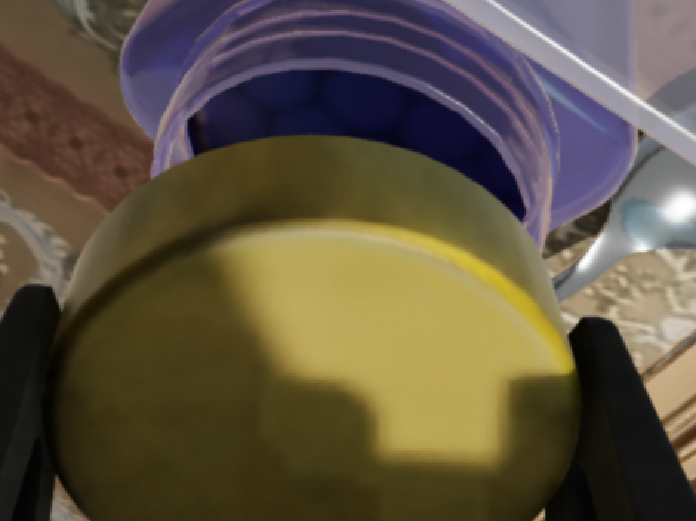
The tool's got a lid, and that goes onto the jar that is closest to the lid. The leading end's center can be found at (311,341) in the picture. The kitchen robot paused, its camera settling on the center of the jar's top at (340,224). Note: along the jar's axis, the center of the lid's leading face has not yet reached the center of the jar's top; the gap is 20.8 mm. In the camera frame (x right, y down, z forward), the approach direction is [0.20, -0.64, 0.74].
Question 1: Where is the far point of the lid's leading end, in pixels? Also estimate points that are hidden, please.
(273,502)

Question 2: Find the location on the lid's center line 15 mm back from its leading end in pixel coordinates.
(310,437)

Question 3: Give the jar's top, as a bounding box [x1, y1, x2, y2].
[150, 59, 540, 357]

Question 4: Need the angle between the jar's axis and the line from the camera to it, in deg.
44°

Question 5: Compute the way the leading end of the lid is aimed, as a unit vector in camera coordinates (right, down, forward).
[0.00, -0.57, 0.82]

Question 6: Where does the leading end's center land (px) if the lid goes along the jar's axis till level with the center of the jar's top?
(343,223)

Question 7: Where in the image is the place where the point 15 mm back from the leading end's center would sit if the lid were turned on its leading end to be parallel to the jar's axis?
(282,446)

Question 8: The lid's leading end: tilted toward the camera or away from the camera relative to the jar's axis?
Away

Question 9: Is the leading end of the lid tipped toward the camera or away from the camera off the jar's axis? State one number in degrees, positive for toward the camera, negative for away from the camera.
-9

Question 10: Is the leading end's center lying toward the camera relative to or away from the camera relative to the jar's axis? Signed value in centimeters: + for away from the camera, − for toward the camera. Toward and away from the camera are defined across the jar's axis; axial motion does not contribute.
0.0

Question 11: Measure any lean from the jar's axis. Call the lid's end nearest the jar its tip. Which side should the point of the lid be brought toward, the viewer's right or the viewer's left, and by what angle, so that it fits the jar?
The viewer's right, 10°
